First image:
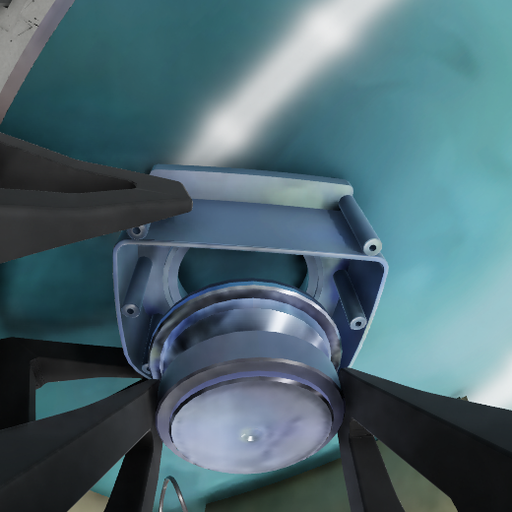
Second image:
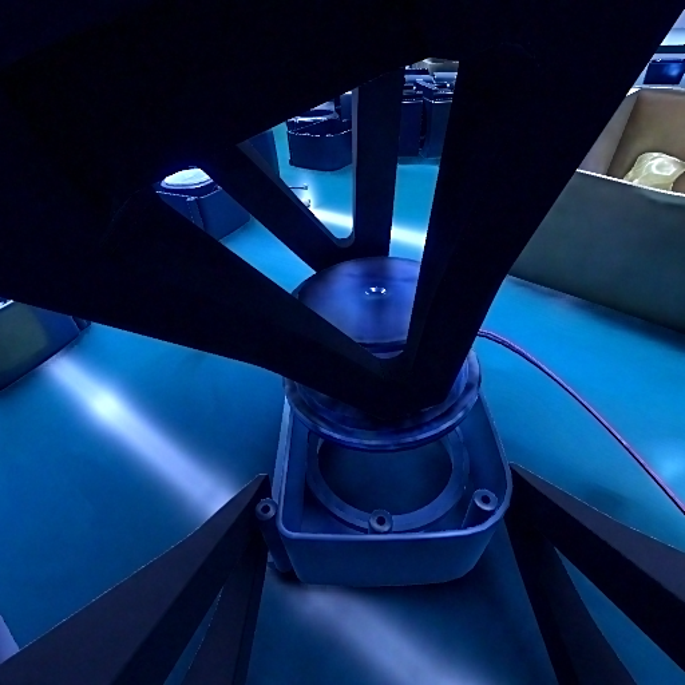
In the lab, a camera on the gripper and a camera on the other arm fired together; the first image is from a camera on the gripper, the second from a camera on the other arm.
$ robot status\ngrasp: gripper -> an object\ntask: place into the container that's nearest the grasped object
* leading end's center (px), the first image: (245, 357)
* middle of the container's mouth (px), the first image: (245, 330)
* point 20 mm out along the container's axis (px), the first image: (248, 379)
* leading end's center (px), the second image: (379, 372)
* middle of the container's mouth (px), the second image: (387, 403)
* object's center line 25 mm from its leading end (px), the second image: (376, 296)
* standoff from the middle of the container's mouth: 14.4 mm
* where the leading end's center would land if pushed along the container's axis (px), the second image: (378, 406)
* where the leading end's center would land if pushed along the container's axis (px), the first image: (243, 323)
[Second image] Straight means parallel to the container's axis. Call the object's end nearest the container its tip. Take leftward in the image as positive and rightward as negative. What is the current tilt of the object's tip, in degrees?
-3°
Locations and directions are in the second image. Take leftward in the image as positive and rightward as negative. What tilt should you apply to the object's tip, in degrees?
3°
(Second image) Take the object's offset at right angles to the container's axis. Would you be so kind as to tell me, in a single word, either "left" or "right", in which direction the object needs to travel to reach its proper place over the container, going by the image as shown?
right
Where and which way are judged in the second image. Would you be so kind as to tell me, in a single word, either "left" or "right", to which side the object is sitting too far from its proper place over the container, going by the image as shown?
left
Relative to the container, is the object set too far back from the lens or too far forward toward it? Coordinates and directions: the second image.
Too far forward toward the lens, 1.2 mm.
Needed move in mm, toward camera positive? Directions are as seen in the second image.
-1.2 mm
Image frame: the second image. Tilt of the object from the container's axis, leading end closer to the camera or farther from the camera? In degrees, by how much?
closer, 1 degree
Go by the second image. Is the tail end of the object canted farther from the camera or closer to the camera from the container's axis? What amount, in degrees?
farther, 1 degree
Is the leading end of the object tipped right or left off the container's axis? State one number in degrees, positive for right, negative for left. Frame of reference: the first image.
-2
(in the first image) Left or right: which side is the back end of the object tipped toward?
Right
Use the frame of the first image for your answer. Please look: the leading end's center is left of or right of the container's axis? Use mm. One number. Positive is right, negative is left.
-0.5
